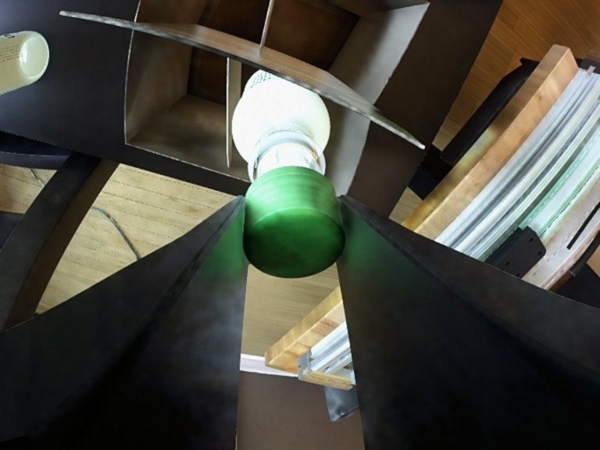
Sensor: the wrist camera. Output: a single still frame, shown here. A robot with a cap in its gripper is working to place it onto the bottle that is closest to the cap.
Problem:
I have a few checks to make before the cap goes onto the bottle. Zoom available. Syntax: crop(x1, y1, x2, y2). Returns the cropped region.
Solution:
crop(200, 130, 360, 290)
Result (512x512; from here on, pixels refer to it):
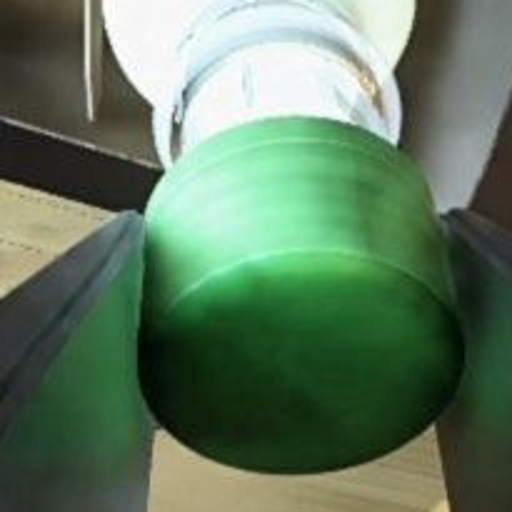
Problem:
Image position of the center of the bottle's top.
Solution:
(289, 205)
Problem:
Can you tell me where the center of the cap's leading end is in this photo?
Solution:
(291, 239)
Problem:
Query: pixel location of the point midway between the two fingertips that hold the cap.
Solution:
(279, 244)
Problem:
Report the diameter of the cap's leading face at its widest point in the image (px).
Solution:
295 px
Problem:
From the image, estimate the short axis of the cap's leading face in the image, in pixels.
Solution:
229 px
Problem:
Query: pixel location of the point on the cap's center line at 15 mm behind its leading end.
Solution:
(302, 365)
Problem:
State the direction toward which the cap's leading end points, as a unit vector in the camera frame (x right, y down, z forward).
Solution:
[-0.08, -0.68, 0.73]
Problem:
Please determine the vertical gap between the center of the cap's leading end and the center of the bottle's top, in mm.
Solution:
4.8 mm
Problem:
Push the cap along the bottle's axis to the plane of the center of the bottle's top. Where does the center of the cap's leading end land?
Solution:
(287, 212)
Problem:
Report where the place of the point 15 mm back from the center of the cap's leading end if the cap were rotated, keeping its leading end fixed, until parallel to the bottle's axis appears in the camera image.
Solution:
(305, 342)
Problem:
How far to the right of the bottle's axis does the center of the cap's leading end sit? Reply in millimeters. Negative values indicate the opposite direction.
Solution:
-0.3
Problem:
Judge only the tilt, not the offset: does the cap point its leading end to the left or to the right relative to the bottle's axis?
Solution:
right
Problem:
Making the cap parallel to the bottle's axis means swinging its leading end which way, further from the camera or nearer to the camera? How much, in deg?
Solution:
further, 9 degrees
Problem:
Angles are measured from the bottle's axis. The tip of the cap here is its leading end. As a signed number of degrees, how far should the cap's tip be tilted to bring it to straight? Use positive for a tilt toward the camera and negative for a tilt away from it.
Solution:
-9°
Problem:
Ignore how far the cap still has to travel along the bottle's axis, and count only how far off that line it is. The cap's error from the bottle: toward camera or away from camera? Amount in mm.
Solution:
Away from camera, 0.7 mm.
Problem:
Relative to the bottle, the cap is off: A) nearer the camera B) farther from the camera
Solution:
B
